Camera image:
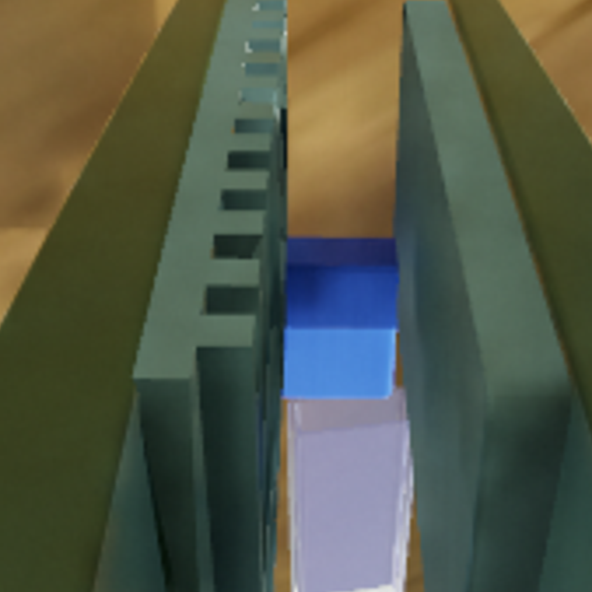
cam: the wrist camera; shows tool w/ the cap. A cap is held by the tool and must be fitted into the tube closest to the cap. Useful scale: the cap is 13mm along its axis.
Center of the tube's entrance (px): [352, 410]
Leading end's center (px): [333, 386]
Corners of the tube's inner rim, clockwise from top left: [293, 402], [402, 389], [412, 418], [299, 432]
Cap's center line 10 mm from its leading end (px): [335, 281]
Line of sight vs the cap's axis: 53°
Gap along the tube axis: 4.2 mm
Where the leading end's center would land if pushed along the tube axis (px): [333, 424]

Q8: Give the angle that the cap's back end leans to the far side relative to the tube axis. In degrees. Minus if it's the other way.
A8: 4

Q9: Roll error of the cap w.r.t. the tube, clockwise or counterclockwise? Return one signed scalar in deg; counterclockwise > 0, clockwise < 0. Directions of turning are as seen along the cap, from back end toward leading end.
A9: -10

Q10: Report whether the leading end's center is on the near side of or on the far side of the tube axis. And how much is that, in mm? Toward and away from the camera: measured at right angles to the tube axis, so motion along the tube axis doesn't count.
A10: 1.7 mm to the near side

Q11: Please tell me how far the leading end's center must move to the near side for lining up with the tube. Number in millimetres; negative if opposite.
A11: -1.7
